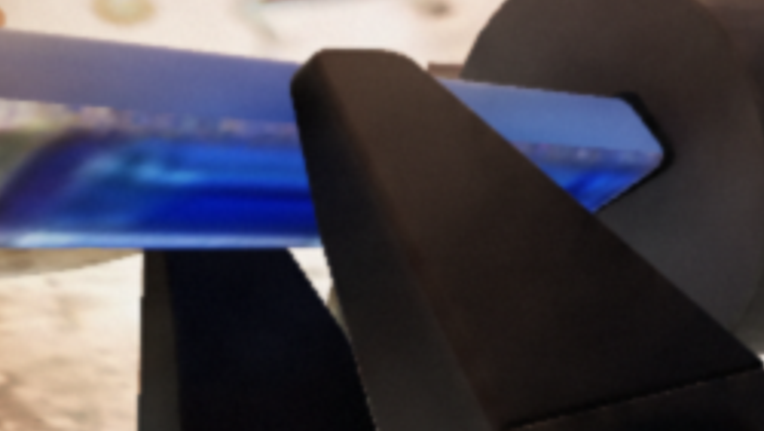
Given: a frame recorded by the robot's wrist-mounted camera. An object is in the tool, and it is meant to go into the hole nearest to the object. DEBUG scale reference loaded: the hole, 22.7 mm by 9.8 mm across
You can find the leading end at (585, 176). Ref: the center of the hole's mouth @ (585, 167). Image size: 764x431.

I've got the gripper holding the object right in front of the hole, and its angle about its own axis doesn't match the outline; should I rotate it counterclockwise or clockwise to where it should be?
Rotate it 4° clockwise.

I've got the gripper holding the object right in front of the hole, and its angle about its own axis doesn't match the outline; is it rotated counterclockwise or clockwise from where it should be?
It's rotated 4° counterclockwise from where it should be.

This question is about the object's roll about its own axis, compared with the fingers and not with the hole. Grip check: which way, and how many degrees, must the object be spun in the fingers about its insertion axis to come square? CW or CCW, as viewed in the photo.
CW 2°

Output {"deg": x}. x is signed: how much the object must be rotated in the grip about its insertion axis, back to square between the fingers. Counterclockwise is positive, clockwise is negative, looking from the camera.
{"deg": -2}

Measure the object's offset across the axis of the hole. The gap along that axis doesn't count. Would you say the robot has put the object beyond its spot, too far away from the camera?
No

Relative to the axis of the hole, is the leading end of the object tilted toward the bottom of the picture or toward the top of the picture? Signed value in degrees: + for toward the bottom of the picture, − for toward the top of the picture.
5

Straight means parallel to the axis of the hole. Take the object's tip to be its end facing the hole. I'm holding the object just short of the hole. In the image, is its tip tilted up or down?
Down

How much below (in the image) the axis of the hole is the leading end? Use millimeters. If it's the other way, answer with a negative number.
1.0

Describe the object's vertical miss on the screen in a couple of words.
Too far down

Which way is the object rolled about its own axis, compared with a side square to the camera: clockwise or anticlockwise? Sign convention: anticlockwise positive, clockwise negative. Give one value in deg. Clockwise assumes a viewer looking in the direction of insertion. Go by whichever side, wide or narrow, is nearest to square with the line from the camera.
32

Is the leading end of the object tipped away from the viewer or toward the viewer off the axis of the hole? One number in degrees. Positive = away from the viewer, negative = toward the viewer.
1

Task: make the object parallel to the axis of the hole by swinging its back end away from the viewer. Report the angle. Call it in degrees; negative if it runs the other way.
1

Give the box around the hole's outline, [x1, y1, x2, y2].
[508, 92, 675, 238]

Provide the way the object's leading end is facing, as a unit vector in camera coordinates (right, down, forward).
[0.82, 0.12, 0.56]

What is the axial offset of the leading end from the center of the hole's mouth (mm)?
2.1 mm

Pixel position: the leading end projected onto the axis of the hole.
(572, 168)

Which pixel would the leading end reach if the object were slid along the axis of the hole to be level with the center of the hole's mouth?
(599, 175)

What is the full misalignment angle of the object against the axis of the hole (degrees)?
5 degrees
